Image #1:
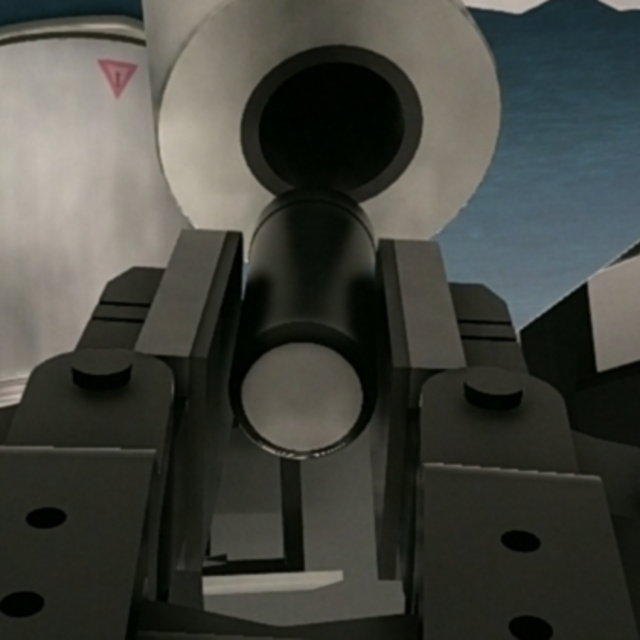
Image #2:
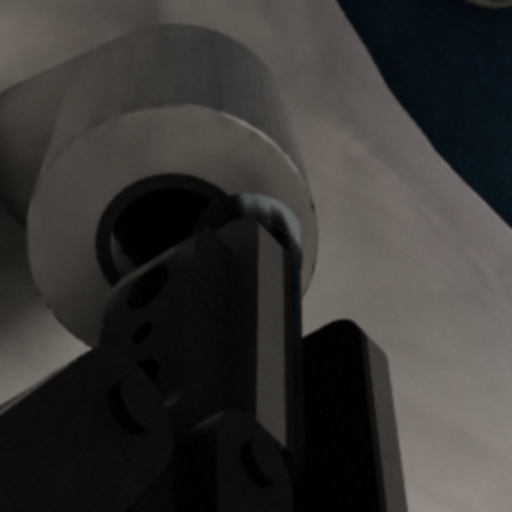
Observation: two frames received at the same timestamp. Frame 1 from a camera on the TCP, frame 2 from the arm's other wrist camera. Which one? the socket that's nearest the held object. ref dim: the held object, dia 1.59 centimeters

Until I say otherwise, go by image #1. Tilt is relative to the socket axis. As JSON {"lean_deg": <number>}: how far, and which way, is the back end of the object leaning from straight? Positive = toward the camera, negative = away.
{"lean_deg": 14.6}
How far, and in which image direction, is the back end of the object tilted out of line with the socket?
5.9° to the left
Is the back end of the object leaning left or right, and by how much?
Left, 5.9°
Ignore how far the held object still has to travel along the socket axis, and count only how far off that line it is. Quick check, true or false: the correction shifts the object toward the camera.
True
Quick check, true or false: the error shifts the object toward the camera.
False
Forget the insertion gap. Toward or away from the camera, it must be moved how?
Toward the camera
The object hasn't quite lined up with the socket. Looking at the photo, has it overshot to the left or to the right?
It has overshot to the left.
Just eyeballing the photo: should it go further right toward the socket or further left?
It should go further right.
